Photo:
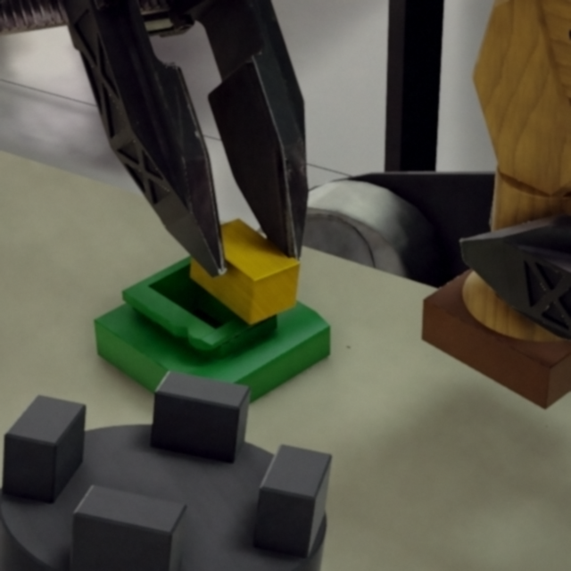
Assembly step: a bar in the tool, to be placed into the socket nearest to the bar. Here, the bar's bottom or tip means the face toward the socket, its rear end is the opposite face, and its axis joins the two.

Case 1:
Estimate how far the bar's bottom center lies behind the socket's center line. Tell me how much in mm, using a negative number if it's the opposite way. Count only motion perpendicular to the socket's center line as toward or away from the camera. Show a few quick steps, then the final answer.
Bottom at (242, 292), socket at (205, 293)
Gap along the axis ≈ 1.7 mm
Pushed straight in, it lands at (242, 297)
Its miss has a component of 5.9 px toward the viewer
Scale that way ≈ 2.19 px/mm
Offset = 5.9 / 2.19 = 2.7 mm
Final answer: -2.7

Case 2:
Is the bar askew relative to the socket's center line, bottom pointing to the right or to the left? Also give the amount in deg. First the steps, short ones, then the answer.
Bottom at (242, 292)
10 mm back along its center line: (245, 261)
If it were straight, that would be at (241, 261)
The difference has a component of 4.1 px to the right
At about 3.87 px/mm, that's 4.1 / 3.87 = 1.1 mm
Its rear end leans asin(1.1 / 10) = 6° that way, so its bottom points to the left
Final answer: 6° left

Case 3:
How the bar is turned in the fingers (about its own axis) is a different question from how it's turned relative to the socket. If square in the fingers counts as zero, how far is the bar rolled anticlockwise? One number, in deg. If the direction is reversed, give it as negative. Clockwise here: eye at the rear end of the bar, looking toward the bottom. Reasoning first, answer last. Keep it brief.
Across its bottom, its midline runs from (218, 302) to (265, 283)
Square in the fingers, that would run from (215, 299) to (268, 285)
So it's rolled about 9° anticlockwise
Final answer: 9

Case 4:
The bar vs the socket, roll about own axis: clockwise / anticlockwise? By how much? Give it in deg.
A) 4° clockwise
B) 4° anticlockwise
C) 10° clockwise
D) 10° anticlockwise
A

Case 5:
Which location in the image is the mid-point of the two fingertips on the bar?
(254, 272)

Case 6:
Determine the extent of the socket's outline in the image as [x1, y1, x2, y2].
[146, 259, 265, 329]

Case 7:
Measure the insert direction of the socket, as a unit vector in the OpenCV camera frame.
[0.01, 0.82, 0.57]

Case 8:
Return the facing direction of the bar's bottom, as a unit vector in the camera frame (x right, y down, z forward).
[-0.09, 0.82, 0.56]
